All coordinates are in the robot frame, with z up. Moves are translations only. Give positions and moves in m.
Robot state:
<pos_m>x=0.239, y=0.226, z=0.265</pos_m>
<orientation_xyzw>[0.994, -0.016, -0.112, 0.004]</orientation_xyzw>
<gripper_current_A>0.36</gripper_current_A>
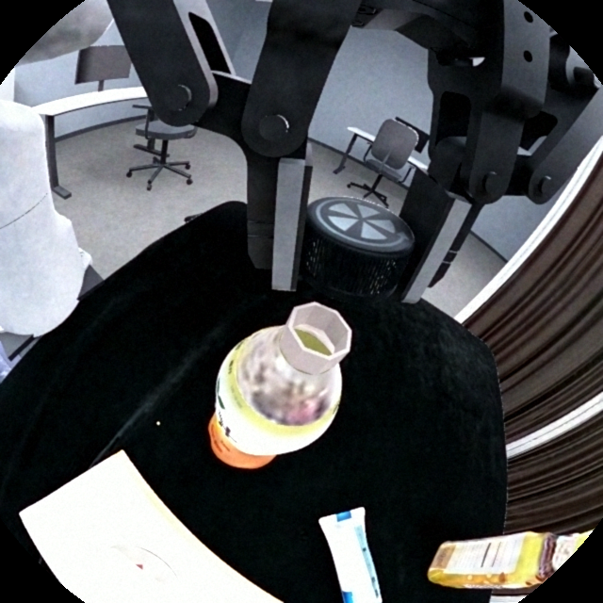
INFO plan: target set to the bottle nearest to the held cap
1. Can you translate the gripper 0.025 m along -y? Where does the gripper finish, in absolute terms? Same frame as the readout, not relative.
x=0.239, y=0.201, z=0.265
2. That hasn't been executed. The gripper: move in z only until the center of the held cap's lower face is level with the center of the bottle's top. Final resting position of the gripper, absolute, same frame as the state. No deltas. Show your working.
Now at x=0.239, y=0.226, z=0.265
Move by x=0.000, y=0.000, z=-0.027
x: 0.239 + 0.000 = 0.239
y: 0.226 + 0.000 = 0.226
z: 0.265 - 0.027 = 0.238
Answer: x=0.239, y=0.226, z=0.238
